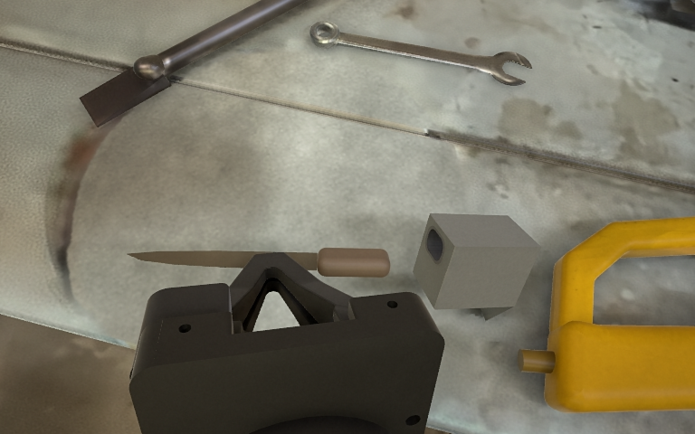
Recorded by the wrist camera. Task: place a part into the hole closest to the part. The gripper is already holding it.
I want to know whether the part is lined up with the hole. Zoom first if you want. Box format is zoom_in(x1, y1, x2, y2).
zoom_in(260, 180, 500, 420)
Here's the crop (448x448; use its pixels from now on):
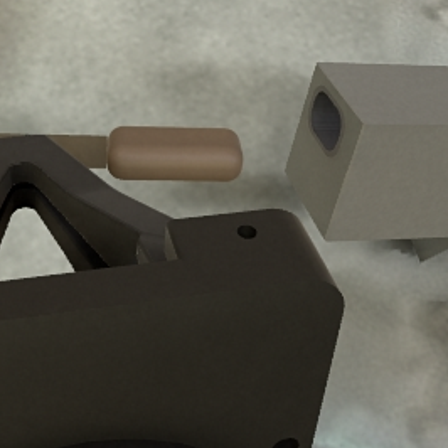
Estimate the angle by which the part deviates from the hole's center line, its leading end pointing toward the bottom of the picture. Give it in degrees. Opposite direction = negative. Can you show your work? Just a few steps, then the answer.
Leading end at (241, 154)
30 mm back along its center line: (119, 152)
If it were straight, that would be at (122, 155)
The difference has a component of 2.7 px toward the top of the picture
At about 4.2 px/mm, that's 2.7 / 4.2 = 0.6 mm
Its back end leans asin(0.6 / 30) = 1° that way, so its leading end points toward the bottom of the picture
So: 1
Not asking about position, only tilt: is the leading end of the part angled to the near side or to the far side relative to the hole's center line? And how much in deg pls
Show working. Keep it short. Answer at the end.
If it were straight, the part would be seen about 68° from end-on
It's seen about 81° from end-on
Its back end leans 81 - 68 = 13° to the far side, so its leading end points to the near side
So: 13 degrees to the near side
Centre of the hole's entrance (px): (325, 120)
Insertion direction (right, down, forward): [0.96, 0.02, 0.28]
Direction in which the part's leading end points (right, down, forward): [1.00, 0.03, 0.06]
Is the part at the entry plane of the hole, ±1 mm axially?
No
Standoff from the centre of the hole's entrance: 23.2 mm
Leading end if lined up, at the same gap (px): (240, 120)
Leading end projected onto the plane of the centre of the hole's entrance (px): (326, 154)
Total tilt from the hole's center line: 13 degrees
